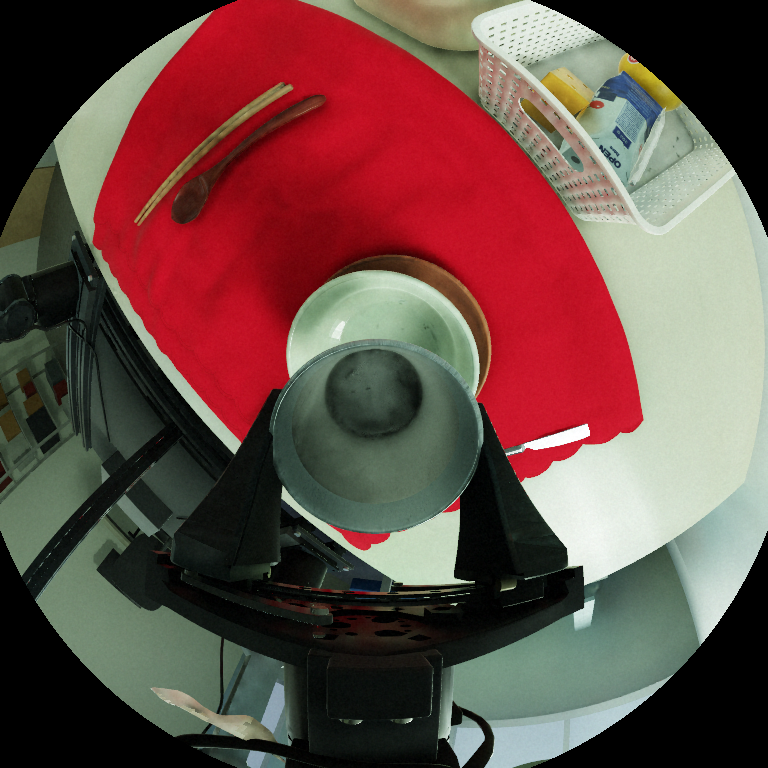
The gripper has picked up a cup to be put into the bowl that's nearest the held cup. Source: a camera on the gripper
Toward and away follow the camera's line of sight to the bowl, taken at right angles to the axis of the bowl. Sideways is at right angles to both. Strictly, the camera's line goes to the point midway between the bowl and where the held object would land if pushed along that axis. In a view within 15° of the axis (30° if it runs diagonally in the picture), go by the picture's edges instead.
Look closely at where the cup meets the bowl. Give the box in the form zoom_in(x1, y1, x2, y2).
zoom_in(220, 220, 630, 630)
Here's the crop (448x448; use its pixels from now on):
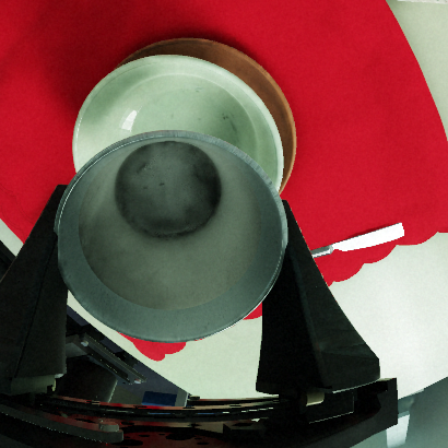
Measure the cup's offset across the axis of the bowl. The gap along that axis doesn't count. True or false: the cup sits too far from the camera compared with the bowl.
True
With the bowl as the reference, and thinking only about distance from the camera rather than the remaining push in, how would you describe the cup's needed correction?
Closer to the camera
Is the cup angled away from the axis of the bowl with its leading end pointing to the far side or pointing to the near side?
far side
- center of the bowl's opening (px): [170, 168]
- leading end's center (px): [167, 190]
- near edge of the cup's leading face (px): [188, 143]
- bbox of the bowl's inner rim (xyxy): [76, 62, 277, 250]
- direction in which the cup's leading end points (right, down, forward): [-0.05, -0.22, 0.97]
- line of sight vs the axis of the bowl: 28°
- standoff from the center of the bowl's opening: 0.0110 m
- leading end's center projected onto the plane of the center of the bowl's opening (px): [172, 181]
